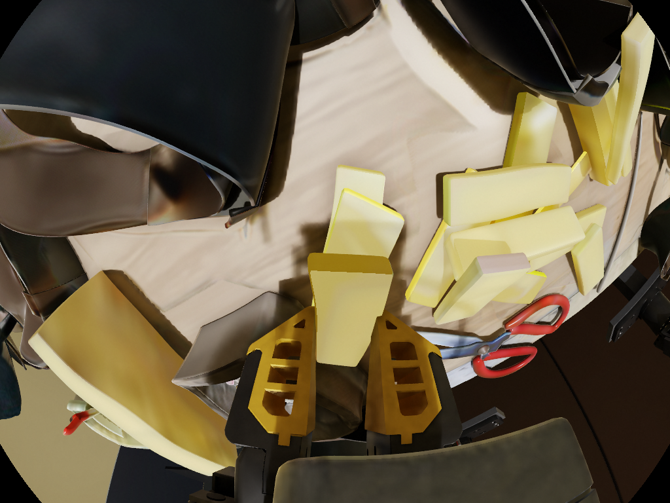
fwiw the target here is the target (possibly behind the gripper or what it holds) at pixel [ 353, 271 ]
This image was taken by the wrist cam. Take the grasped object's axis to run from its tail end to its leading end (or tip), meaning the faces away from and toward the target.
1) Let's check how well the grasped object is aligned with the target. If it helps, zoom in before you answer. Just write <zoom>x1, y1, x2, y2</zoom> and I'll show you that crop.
<zoom>200, 110, 500, 410</zoom>
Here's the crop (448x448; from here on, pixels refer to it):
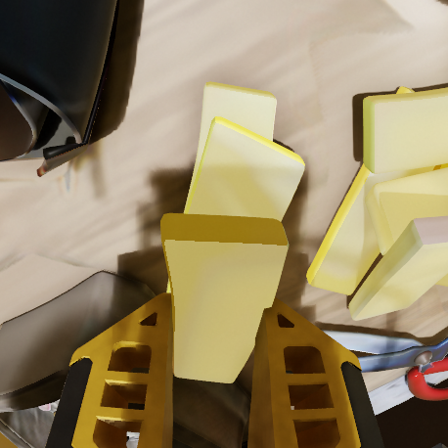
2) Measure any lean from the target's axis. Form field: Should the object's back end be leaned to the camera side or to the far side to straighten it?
The back end should be leaned 13° to the camera side.
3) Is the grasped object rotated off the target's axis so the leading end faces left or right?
right
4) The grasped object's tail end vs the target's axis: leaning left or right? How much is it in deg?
6° left
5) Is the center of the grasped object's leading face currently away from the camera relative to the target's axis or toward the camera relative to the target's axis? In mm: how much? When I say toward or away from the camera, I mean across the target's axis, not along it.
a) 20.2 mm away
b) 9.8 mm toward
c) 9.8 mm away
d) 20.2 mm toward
a
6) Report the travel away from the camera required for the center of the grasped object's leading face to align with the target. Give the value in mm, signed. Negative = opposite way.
-20.2
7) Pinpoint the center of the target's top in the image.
(229, 240)
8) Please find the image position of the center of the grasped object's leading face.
(214, 310)
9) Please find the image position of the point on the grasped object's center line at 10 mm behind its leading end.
(214, 336)
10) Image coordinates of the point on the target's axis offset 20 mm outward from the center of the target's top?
(237, 280)
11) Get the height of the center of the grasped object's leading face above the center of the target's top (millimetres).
11.8
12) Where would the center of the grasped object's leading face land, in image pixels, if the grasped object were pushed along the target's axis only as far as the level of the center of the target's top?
(211, 287)
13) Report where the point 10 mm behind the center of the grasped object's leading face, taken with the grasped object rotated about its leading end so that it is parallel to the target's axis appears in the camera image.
(216, 332)
